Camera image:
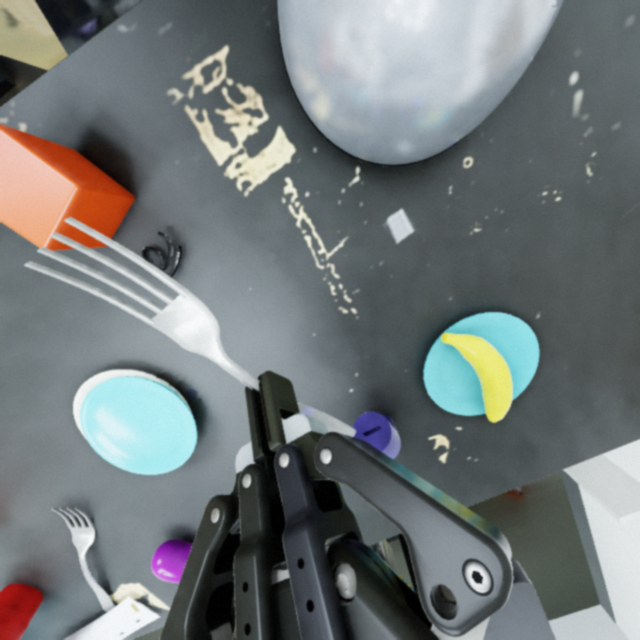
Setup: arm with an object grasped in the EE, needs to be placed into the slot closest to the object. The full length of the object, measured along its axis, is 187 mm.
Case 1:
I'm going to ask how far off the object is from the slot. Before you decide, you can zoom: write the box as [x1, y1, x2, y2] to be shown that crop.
[290, 380, 400, 490]
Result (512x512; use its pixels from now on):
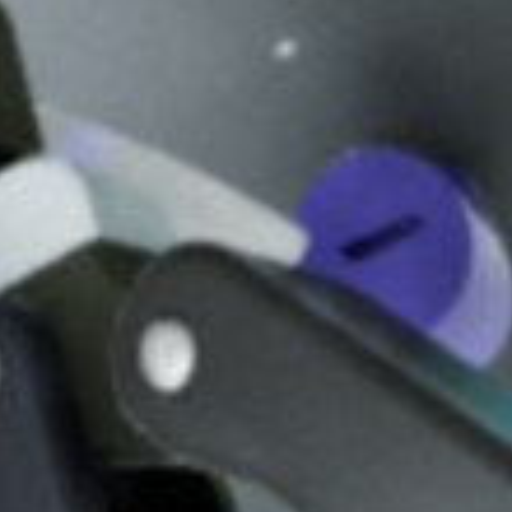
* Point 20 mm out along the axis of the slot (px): (341, 208)
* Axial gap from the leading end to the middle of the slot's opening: 19.4 mm

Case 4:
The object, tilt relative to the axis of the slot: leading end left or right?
Right

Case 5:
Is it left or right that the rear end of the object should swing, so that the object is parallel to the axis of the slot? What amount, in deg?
Right, 10°

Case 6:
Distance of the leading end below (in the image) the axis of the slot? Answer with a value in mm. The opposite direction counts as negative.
7.2

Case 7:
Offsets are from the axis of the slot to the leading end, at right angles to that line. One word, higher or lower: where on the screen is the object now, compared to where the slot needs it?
lower
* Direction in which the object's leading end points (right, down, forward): [0.57, 0.57, 0.59]

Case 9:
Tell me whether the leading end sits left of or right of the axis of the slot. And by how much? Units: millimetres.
Left, 10.9 mm
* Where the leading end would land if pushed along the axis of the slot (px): (318, 293)

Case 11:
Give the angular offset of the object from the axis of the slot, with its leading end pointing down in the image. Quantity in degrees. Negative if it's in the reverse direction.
5
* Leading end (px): (279, 266)
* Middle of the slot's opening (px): (377, 241)
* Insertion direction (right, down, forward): [0.42, 0.56, 0.72]
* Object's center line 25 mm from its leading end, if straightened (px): (220, 224)
